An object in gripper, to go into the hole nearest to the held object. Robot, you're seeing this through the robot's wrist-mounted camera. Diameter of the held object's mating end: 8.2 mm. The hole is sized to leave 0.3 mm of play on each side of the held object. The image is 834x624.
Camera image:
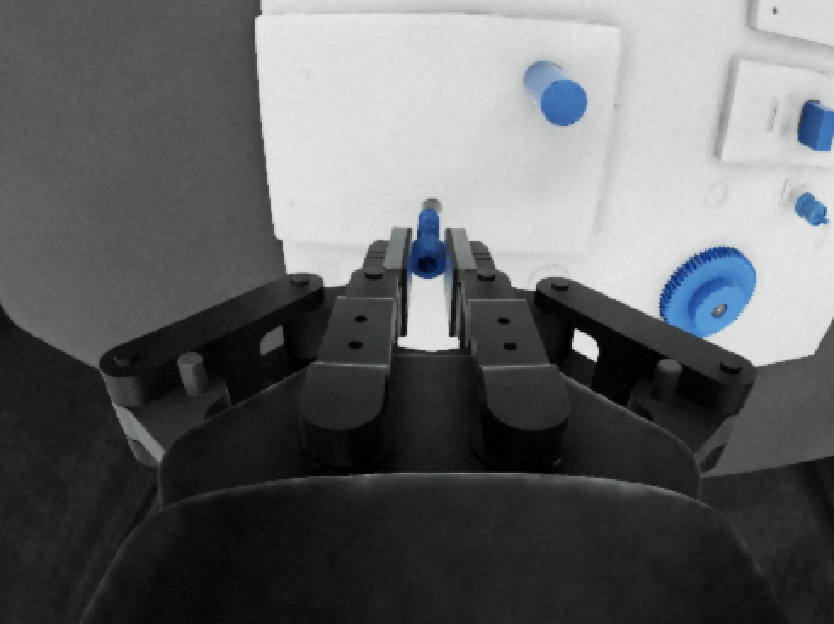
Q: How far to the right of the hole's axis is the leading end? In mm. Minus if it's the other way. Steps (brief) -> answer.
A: Leading end at (428,217), hole at (431,207)
Gap along the axis ≈ 26.4 mm
Pushed straight in, it lands at (431,188)
Its miss has a component of 1.9 px to the left
Scale that way ≈ 2.28 px/mm
Offset = 1.9 / 2.28 = 0.8 mm
=> -0.8

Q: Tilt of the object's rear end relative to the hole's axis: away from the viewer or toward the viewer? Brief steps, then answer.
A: If it were straight, the object would be seen about 29° from end-on
It's seen about 34° from end-on
Its rear end leans 34 - 29 = 5° away from the viewer, so its leading end points toward the viewer
=> away

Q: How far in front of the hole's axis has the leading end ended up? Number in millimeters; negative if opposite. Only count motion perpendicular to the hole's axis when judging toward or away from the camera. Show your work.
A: Leading end at (428,217), hole at (431,207)
Gap along the axis ≈ 26.4 mm
Pushed straight in, it lands at (431,188)
Its miss has a component of 18.6 px toward the viewer
Scale that way ≈ 2.05 px/mm
Offset = 18.6 / 2.05 = 9.1 mm
=> 9.1
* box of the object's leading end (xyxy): [418, 208, 439, 226]
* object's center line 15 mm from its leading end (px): (428,241)
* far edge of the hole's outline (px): (431,216)
